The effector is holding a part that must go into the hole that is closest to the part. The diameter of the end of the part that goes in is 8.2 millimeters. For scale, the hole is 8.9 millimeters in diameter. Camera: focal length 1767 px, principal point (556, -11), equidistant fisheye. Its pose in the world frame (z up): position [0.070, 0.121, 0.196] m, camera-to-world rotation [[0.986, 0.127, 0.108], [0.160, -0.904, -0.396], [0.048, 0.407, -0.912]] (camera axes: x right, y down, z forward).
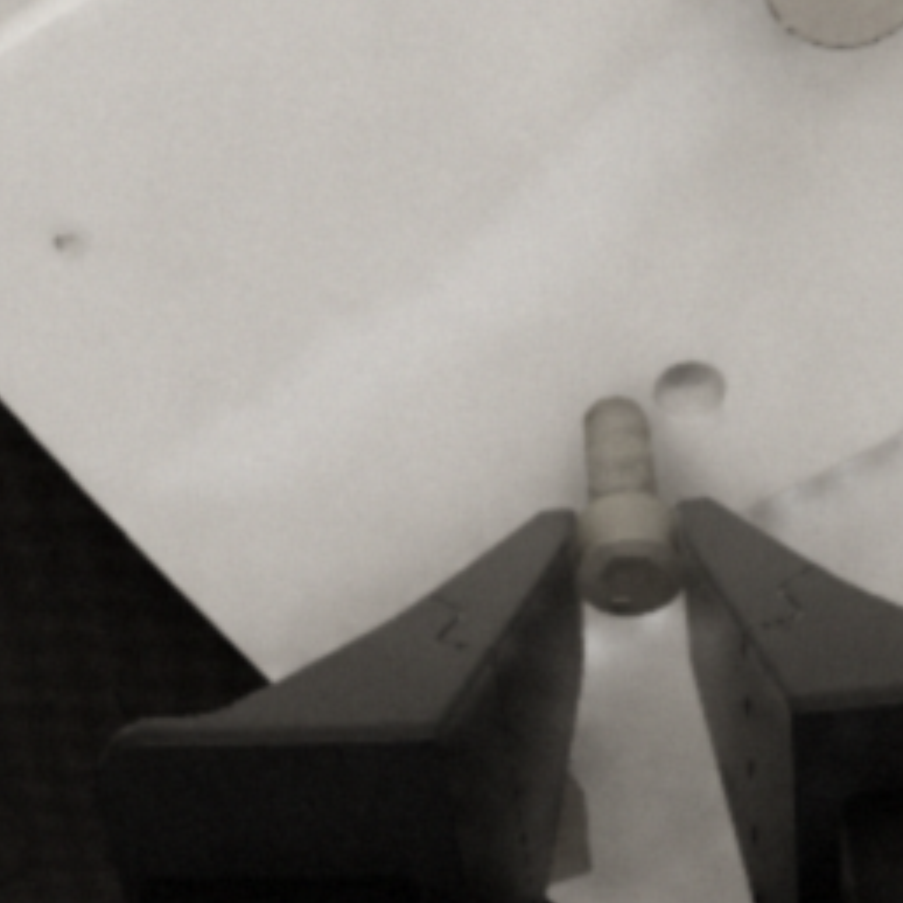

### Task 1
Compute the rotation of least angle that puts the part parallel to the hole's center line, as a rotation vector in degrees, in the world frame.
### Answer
[-1, 1, 0]
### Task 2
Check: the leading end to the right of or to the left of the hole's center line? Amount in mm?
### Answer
9.7 mm left
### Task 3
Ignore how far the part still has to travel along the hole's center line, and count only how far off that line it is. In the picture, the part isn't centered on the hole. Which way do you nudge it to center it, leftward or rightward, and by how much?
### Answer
Rightward, 9.7 mm
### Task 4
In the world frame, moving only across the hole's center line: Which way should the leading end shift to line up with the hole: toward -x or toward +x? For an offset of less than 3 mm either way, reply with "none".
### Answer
+x
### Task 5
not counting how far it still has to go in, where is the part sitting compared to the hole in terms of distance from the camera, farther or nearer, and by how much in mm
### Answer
farther, 1.7 mm
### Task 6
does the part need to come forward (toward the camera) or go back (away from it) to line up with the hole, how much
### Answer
forward, 1.7 mm
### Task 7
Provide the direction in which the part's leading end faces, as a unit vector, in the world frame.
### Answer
[0.01, 0.02, -1.00]
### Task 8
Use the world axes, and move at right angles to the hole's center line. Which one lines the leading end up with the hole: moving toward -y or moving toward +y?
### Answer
+y
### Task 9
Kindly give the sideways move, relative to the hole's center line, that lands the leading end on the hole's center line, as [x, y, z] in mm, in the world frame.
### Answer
[8.7, 4.6, 0.0]
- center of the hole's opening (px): (689, 392)
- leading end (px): (615, 421)
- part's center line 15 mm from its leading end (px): (623, 500)
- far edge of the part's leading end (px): (619, 446)
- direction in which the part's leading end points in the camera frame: [-0.04, -0.42, 0.91]
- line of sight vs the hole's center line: 38°
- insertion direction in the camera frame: [-0.05, -0.41, 0.91]
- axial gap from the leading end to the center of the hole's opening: 1.5 mm
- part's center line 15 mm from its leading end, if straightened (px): (625, 498)
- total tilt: 1°
